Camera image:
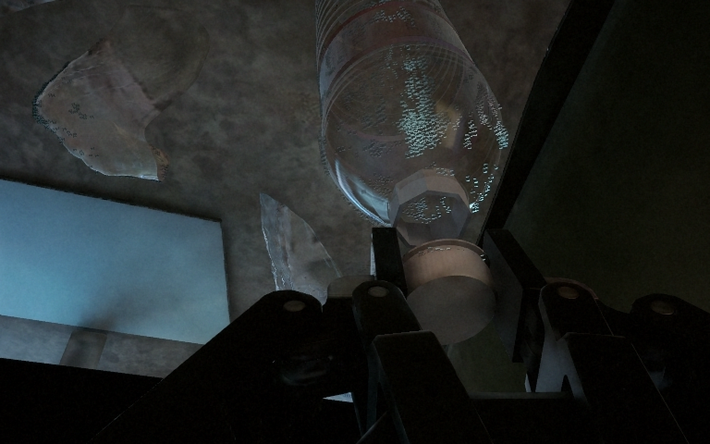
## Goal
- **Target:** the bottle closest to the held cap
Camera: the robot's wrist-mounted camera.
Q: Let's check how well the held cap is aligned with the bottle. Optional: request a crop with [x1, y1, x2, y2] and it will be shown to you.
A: [340, 150, 570, 380]
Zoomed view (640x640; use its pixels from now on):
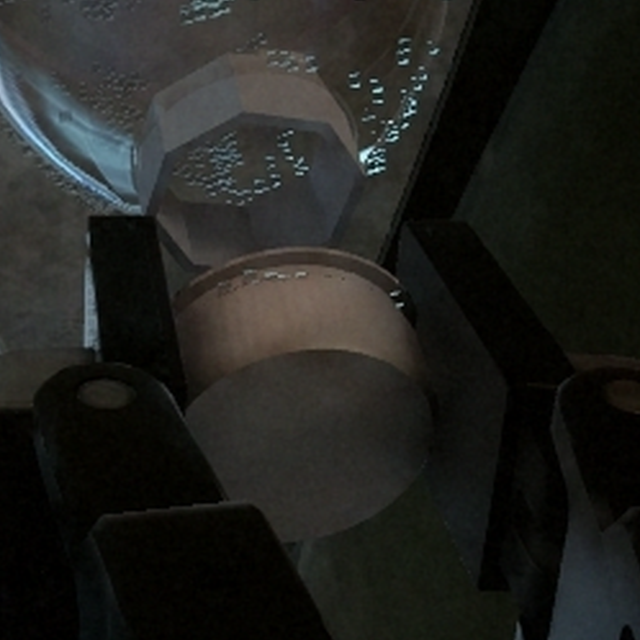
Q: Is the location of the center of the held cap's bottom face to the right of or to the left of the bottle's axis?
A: left
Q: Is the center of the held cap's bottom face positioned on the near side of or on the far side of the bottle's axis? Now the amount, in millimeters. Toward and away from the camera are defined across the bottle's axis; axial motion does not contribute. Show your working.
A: Leading end at [277, 357], bottle at [254, 200]
Gap along the axis ≈ 16.7 mm
Pushed straight on, it lands at [251, 252]
Its miss has a component of 49.1 px to the far side
Scale that way ≈ 6.64 px/mm
Offset = 49.1 / 6.64 = 7.4 mm
Final answer: 7.4 mm to the far side
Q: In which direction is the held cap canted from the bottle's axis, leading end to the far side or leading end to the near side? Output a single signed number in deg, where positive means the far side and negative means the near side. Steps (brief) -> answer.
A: If it were straight, the held cap would be seen about 47° from end-on
It's seen about 44° from end-on
Its tail end leans 47 - 44 = 3° to the near side, so its leading end points to the far side
Final answer: +3
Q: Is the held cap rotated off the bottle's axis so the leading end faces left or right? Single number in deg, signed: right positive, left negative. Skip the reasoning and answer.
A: -2
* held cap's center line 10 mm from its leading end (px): [297, 424]
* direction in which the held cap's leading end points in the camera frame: [-0.08, -0.59, 0.81]
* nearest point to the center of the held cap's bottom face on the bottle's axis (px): [282, 305]
